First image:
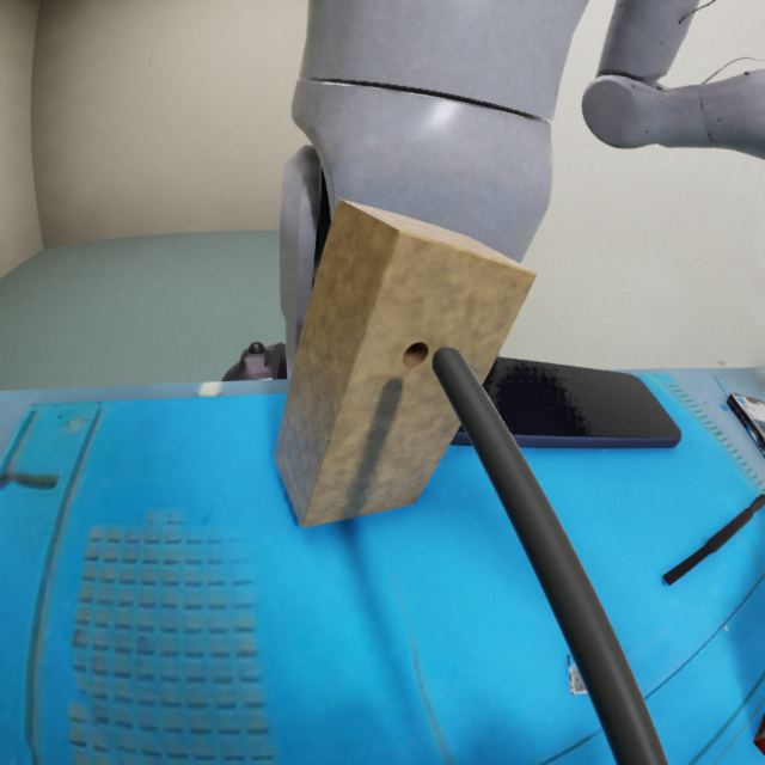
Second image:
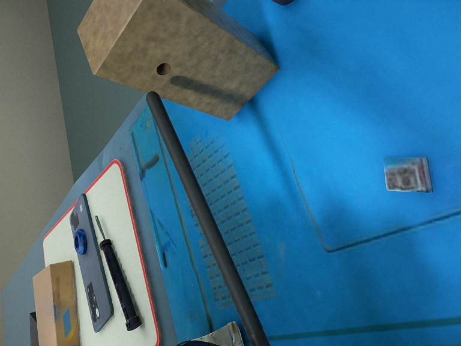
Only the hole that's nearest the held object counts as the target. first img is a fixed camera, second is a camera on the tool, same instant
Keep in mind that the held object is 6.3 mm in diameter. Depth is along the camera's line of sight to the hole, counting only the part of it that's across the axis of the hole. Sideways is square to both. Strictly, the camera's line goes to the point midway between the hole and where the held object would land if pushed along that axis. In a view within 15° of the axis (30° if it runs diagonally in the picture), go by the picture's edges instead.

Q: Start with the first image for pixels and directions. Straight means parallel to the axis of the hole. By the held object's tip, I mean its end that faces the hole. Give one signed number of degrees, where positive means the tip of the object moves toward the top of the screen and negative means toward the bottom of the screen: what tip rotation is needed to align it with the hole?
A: -12
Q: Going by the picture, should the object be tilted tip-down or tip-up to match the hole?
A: tip-down
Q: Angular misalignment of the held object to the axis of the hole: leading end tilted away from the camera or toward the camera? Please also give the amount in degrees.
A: Away, 3 deg
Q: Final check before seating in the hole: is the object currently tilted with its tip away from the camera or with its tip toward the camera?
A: It is tilted with its tip 3° away from the camera.
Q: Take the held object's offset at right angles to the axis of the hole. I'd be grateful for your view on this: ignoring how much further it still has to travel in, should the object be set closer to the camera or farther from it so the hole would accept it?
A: farther
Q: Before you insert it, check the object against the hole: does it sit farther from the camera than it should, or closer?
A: Closer
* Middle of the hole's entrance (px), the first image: (415, 355)
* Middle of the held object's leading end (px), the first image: (441, 352)
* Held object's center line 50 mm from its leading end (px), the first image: (573, 600)
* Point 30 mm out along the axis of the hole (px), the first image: (494, 439)
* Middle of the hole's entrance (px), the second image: (163, 69)
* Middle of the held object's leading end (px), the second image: (150, 92)
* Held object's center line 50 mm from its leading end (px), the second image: (194, 192)
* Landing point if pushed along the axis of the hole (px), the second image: (141, 72)
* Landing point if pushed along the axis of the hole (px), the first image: (407, 320)
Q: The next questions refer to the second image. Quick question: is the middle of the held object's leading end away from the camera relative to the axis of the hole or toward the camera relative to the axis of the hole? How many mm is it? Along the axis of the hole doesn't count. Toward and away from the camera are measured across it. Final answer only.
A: Toward, 3.7 mm
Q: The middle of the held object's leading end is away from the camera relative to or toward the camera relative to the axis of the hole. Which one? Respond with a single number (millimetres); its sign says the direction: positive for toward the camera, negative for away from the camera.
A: 3.7
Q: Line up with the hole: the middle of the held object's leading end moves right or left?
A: Right
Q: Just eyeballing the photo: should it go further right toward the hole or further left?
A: It should go further right.
